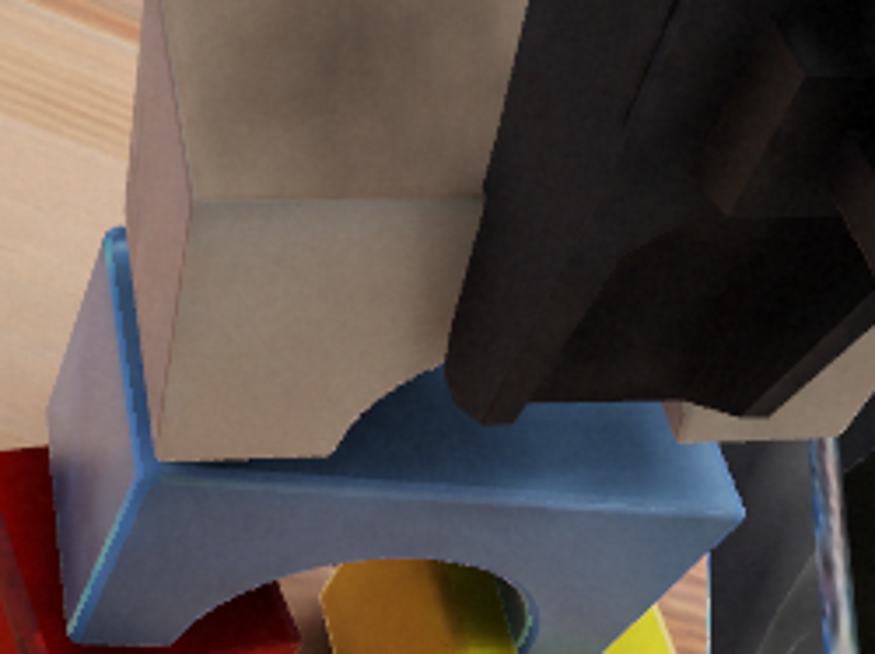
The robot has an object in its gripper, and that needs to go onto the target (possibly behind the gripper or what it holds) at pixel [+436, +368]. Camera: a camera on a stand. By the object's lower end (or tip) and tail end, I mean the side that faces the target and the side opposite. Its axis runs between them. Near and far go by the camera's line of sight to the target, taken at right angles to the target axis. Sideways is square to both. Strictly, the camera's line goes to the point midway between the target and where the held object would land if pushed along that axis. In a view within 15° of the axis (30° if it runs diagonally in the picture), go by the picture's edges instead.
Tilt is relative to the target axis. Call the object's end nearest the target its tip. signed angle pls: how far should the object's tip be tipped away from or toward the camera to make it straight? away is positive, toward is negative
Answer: -6.5°
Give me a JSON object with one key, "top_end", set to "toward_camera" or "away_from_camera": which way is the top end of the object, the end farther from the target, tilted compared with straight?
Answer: {"top_end": "toward_camera"}
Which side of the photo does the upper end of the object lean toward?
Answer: The left.
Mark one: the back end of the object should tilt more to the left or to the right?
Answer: right
